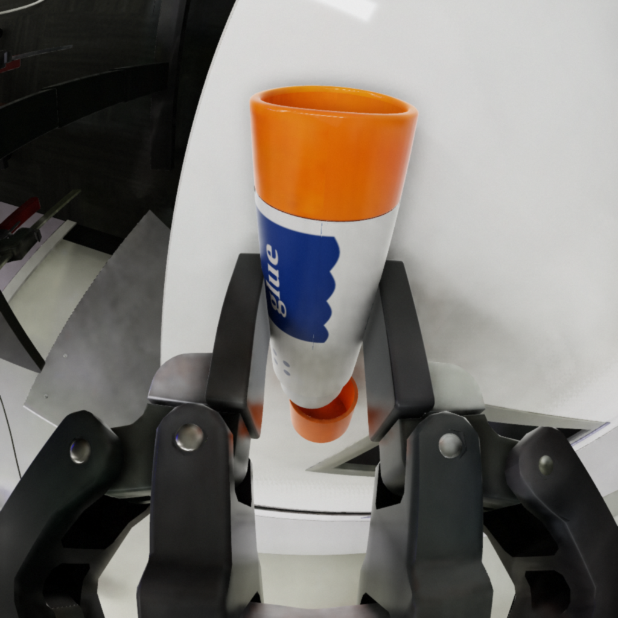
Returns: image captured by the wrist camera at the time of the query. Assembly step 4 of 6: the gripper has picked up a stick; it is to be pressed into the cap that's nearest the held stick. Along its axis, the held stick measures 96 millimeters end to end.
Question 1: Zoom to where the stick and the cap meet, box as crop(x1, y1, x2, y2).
crop(120, 100, 490, 470)
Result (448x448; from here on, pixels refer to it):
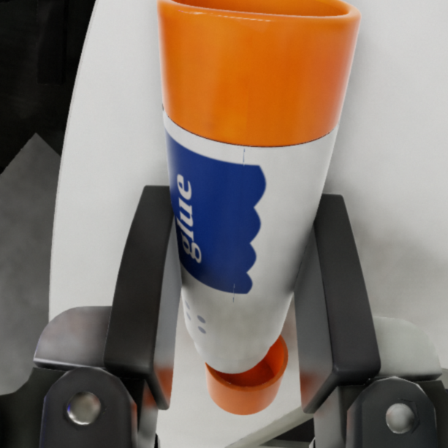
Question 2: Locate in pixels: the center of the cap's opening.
(246, 352)
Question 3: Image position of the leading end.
(231, 342)
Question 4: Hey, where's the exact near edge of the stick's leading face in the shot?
(228, 373)
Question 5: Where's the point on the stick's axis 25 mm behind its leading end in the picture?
(235, 299)
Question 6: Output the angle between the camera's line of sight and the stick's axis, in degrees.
26.5
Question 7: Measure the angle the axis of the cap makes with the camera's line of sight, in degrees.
29.1
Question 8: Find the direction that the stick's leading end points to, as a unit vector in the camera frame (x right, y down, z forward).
[-0.03, 0.65, 0.76]
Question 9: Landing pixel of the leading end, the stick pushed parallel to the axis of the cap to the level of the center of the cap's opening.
(231, 349)
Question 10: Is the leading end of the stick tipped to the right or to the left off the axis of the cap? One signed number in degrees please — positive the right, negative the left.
-1.2
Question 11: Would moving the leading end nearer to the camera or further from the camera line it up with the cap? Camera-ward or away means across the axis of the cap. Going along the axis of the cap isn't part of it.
Nearer
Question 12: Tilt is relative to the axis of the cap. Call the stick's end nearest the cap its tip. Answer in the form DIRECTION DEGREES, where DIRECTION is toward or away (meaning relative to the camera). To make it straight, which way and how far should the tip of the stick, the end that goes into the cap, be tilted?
toward 3.9
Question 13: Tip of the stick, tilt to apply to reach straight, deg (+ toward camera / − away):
3.9°
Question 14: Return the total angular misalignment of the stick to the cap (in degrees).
4.1
